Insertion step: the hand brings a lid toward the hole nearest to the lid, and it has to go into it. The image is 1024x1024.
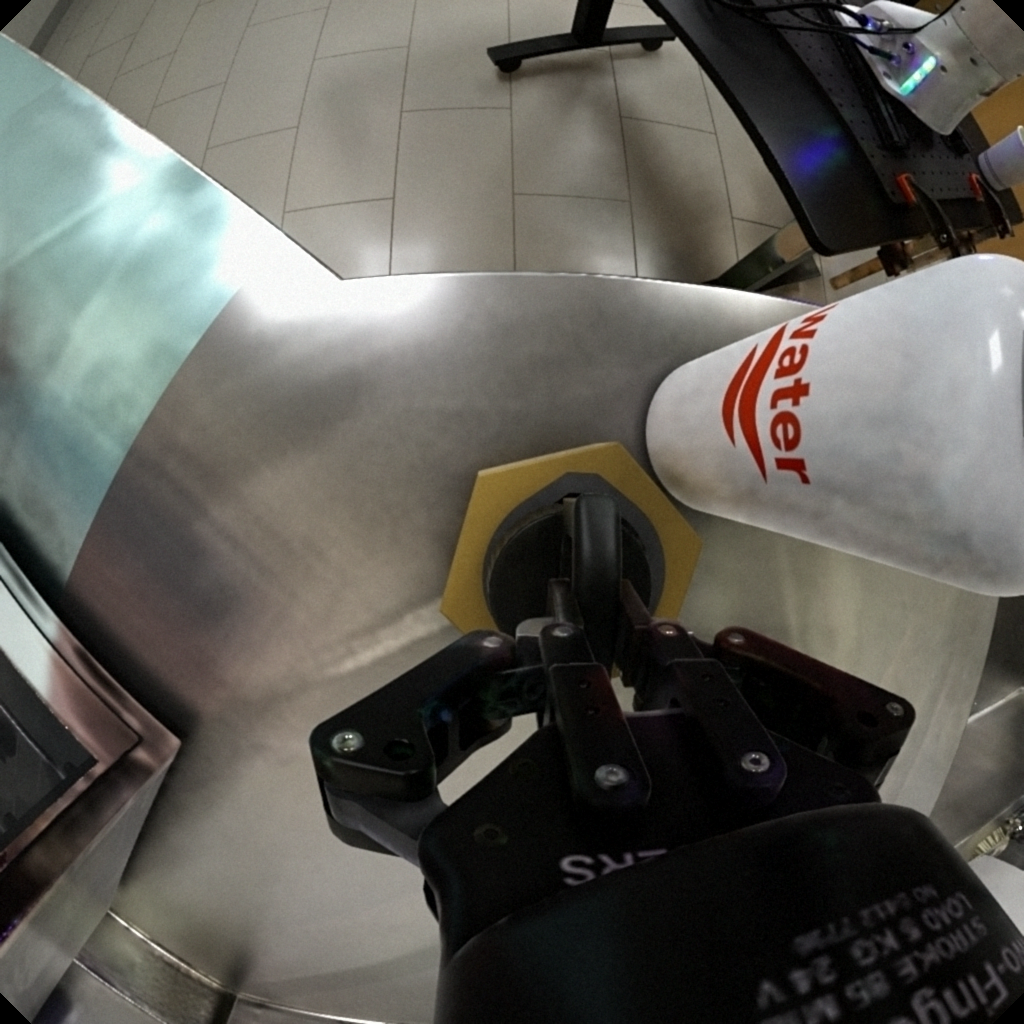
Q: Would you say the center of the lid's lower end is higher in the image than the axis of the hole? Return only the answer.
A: Yes

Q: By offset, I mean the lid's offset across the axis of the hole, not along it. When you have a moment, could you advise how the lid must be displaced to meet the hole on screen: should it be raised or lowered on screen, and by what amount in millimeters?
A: Lowered, 1.0 mm

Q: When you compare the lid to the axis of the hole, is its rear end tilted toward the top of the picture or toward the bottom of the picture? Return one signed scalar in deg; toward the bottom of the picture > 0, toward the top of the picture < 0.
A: 0.6
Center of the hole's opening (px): [576, 577]
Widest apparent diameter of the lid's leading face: 153 px
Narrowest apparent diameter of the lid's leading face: 146 px
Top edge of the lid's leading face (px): [566, 502]
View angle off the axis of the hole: 18.2°
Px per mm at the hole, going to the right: 2.1
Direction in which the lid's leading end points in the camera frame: [-0.05, -0.13, 0.99]
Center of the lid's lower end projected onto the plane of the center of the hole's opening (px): [562, 576]
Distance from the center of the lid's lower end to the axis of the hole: 6.9 mm
